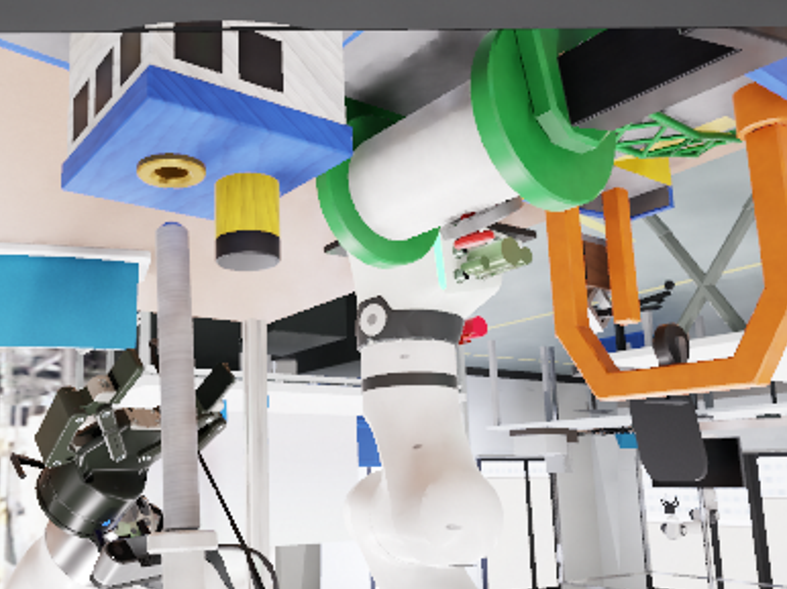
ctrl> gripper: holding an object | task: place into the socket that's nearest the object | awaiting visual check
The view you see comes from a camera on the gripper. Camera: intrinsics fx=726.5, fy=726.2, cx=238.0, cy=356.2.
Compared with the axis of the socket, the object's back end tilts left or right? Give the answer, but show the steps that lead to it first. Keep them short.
Leading end at (171, 225)
50 mm back along its center line: (178, 430)
If it were straight, that would be at (170, 433)
The difference has a component of 7.9 px right
At about 4.43 px/mm, that's 7.9 / 4.43 = 1.8 mm
Its back end leans asin(1.8 / 50) = 2° that way, so its leading end points left
=> right

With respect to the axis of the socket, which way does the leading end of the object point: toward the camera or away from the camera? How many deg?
away, 6°

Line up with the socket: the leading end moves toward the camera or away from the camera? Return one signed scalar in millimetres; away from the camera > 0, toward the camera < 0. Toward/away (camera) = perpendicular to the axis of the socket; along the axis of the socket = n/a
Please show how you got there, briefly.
Leading end at (171, 225), socket at (171, 175)
Gap along the axis ≈ 13.3 mm
Pushed straight in, it lands at (172, 173)
Its miss has a component of 2.6 px toward the camera
Scale that way ≈ 1.67 px/mm
Offset = 2.6 / 1.67 = 1.6 mm
=> +1.6
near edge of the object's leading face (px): (171, 218)
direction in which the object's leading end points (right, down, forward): [-0.06, -0.96, 0.26]
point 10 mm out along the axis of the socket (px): (171, 214)
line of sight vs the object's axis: 64°
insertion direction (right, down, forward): [-0.01, -0.99, 0.16]
